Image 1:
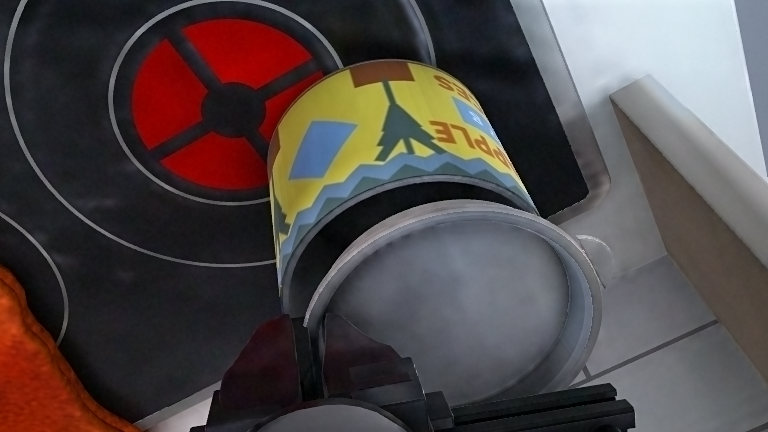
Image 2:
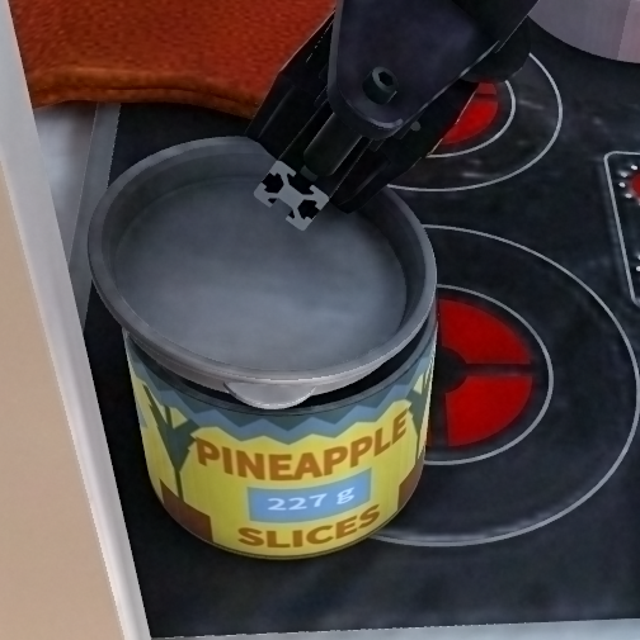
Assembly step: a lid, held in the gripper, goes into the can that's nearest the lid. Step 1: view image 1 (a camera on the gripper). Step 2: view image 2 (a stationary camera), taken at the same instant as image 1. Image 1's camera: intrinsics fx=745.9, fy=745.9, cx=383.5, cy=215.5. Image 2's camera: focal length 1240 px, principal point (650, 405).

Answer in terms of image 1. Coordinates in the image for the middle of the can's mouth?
(419, 287)
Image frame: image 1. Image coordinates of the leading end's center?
(445, 311)
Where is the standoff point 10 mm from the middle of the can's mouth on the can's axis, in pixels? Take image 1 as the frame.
(429, 319)
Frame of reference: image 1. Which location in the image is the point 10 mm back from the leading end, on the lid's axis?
(455, 341)
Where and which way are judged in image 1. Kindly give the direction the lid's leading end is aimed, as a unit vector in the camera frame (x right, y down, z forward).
[-0.14, -0.52, 0.84]
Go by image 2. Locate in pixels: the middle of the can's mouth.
(284, 296)
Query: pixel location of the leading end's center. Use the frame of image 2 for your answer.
(265, 283)
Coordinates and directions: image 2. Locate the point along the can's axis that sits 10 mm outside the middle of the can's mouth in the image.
(283, 262)
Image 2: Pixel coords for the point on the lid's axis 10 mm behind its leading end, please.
(270, 248)
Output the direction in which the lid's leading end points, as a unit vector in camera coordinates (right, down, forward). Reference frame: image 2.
[-0.32, 0.60, 0.73]
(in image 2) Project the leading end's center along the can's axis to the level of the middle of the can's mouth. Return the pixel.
(267, 308)
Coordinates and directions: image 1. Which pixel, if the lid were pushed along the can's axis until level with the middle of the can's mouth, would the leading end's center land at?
(438, 289)
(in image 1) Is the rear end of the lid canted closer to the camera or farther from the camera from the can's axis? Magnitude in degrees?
closer, 7 degrees
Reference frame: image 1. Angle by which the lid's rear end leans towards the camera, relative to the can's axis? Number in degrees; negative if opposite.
+7
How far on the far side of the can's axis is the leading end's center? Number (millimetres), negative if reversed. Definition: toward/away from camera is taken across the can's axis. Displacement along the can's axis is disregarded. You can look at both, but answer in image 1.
+2.5
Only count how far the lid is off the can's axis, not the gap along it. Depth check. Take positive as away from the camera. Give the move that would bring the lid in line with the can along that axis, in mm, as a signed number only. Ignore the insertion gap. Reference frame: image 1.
-2.5
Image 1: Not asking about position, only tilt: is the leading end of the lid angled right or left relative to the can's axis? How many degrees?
0 degrees
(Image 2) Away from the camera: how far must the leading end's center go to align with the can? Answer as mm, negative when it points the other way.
+3.2
